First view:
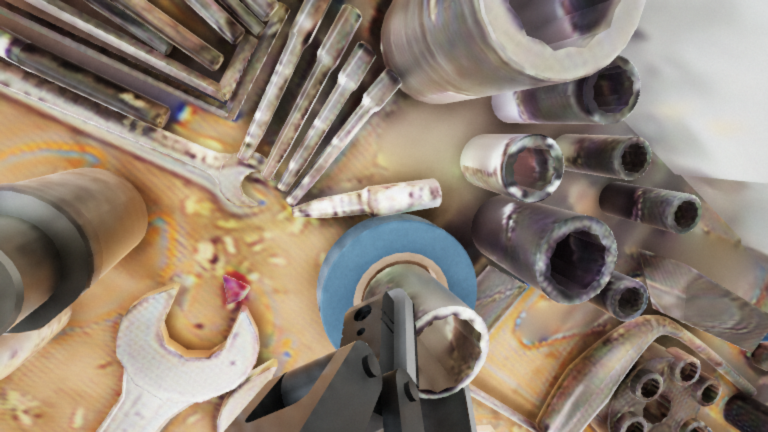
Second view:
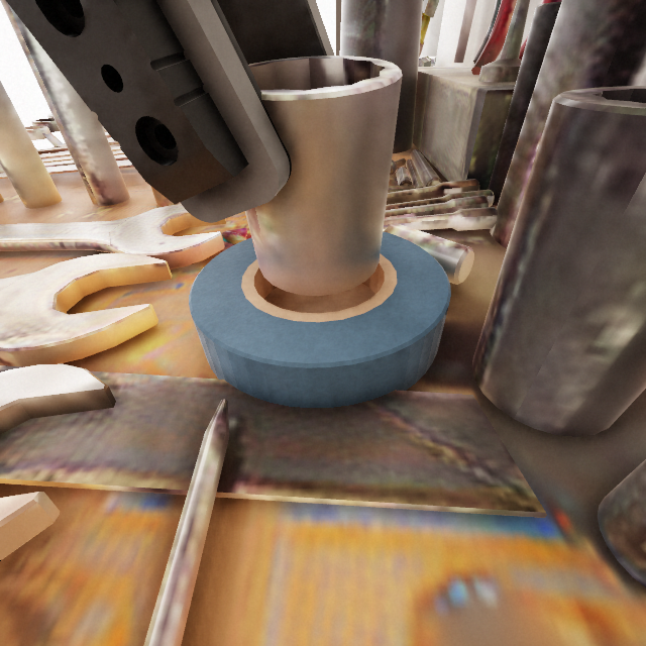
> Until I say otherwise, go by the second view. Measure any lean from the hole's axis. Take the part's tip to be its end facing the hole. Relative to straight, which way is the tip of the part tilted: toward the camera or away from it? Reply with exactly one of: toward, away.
away
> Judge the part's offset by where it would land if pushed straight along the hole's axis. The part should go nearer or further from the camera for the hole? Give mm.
Nearer, 3 mm.
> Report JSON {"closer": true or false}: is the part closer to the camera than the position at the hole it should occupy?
{"closer": false}
